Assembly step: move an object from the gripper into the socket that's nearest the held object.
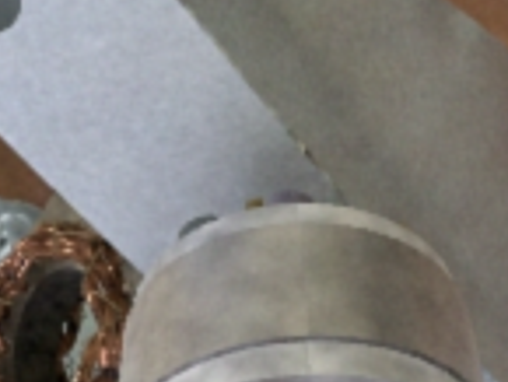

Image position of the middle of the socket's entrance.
[211, 241]
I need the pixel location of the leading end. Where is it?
[288, 211]
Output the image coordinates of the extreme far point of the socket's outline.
[211, 265]
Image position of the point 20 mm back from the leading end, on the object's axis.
[294, 294]
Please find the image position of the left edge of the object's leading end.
[260, 211]
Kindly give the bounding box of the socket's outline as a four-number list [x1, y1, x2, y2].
[177, 215, 246, 265]
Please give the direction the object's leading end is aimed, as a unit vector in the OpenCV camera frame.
[-0.04, -0.64, 0.77]
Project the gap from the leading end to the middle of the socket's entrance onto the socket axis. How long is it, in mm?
7.8 mm
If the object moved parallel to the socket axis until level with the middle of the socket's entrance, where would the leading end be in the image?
[288, 183]
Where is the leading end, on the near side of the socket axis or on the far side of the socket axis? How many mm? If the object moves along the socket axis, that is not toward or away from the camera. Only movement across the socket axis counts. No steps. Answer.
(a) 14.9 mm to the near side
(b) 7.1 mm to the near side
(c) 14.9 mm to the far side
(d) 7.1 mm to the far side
a
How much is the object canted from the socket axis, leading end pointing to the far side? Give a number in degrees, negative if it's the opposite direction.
0
